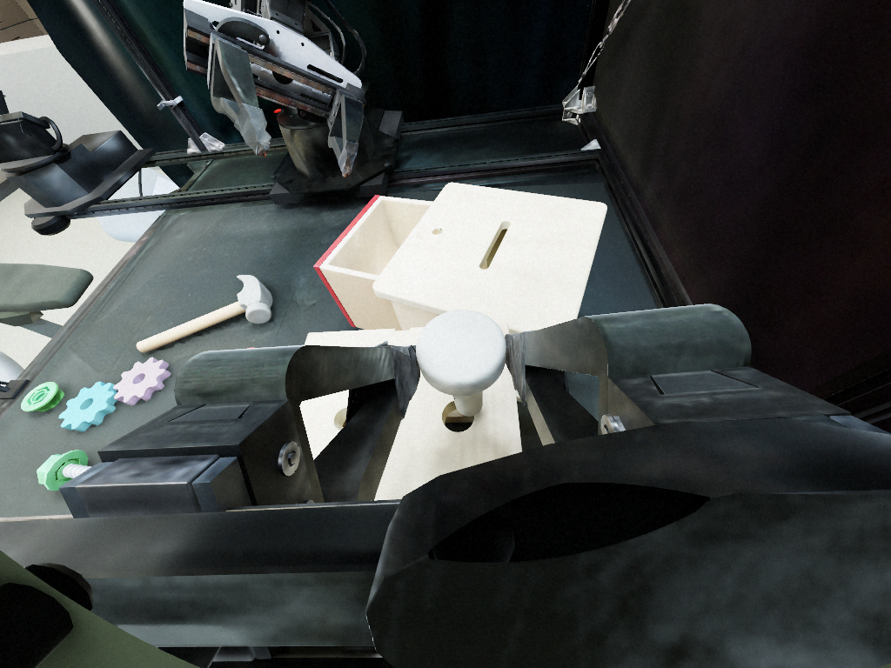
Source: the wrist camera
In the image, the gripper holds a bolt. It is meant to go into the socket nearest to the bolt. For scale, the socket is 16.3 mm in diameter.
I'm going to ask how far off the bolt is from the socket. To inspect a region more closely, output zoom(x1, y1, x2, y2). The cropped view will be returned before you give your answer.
zoom(380, 330, 490, 440)
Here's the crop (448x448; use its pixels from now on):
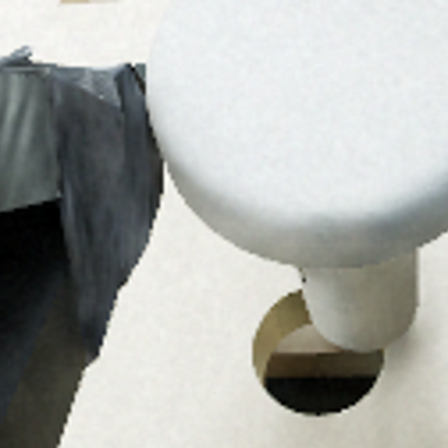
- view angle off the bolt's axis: 24°
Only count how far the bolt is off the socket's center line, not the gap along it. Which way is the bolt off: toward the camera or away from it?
Away from the camera, 4.9 mm.
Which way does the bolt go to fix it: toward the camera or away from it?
Toward the camera, 4.9 mm.
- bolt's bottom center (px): (363, 300)
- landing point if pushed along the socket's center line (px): (363, 302)
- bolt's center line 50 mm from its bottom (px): (330, 85)
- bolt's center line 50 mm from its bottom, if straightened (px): (331, 94)
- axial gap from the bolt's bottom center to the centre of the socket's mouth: 0.08 cm
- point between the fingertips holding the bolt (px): (332, 78)
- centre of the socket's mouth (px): (318, 349)
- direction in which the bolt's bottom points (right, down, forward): [0.12, 0.58, 0.81]
